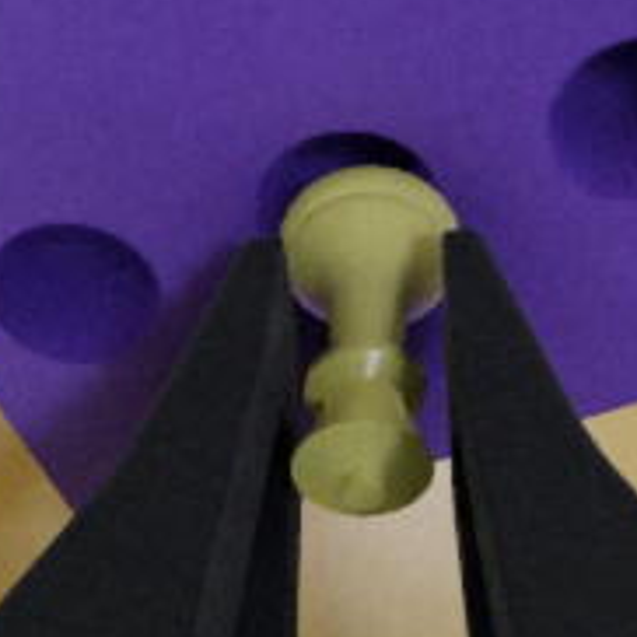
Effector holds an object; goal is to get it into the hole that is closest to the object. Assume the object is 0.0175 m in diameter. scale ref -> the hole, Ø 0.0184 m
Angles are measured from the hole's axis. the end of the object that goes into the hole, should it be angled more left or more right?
left

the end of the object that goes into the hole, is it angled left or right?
right

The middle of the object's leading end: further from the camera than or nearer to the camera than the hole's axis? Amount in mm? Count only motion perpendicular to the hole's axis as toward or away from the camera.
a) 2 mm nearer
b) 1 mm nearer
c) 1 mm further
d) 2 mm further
d

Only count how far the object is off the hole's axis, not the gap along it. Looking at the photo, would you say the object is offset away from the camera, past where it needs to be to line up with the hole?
Yes
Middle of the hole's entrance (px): (347, 211)
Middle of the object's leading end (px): (370, 237)
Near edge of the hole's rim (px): (339, 130)
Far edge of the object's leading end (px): (376, 306)
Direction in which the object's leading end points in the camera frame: [-0.05, -0.59, 0.81]
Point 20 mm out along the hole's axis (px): (357, 345)
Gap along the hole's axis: 2 mm
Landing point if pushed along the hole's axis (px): (368, 225)
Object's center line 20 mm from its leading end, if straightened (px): (384, 374)
